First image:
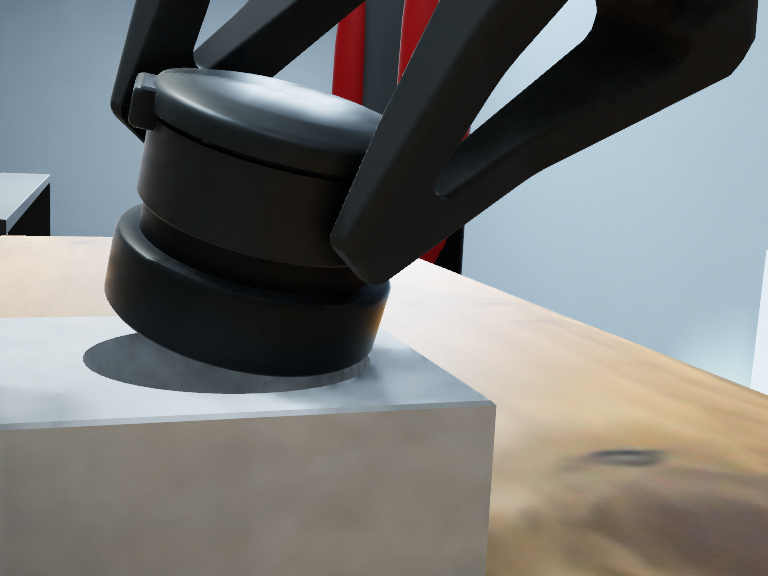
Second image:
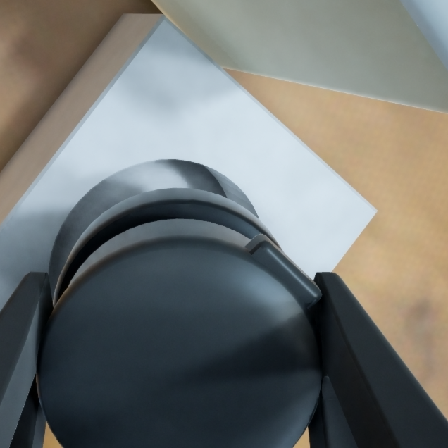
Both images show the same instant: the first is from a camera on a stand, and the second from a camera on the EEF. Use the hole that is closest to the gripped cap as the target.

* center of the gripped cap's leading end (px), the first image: x=242, y=312
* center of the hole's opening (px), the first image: x=229, y=355
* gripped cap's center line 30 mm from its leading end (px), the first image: x=282, y=136
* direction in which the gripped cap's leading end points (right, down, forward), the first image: [-0.26, 0.91, 0.34]
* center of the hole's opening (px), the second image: x=162, y=268
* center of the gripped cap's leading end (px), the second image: x=176, y=296
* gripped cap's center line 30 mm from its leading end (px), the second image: x=188, y=369
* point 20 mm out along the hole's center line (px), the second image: x=199, y=308
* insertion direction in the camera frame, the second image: [-0.33, -0.23, 0.92]
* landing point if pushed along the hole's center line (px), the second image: x=165, y=283
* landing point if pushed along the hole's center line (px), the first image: x=241, y=350

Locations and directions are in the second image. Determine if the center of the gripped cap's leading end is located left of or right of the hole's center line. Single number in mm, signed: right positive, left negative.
+0.6

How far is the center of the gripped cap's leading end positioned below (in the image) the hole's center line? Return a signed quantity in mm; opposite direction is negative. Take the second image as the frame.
+3.5

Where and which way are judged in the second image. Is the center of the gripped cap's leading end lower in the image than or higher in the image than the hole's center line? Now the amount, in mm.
lower, 3.5 mm

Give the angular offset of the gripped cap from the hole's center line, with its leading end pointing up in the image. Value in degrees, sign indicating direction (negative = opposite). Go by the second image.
-3

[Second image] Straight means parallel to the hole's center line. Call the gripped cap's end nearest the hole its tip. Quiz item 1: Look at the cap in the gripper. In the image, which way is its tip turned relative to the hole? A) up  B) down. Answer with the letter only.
B

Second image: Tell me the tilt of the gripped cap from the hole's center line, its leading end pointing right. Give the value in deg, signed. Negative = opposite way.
+16

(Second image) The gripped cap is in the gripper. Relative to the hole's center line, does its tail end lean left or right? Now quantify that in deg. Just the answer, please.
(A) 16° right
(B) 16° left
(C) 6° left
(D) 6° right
B

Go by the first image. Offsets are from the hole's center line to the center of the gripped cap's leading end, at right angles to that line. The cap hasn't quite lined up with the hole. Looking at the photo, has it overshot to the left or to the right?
It has overshot to the right.

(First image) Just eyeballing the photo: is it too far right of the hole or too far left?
It's too far right.
